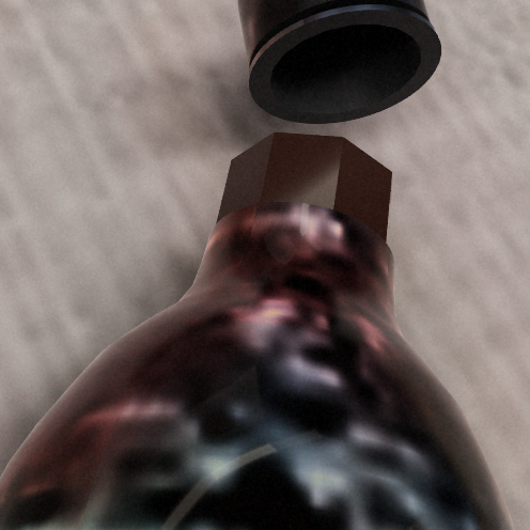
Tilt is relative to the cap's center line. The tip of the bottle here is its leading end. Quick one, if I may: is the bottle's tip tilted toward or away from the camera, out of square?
Away
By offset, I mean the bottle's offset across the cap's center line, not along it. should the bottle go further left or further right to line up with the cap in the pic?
further right
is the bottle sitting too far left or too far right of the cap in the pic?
too far left
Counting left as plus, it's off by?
8.9 mm
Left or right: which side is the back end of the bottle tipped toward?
Left
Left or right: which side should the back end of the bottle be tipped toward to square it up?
Right
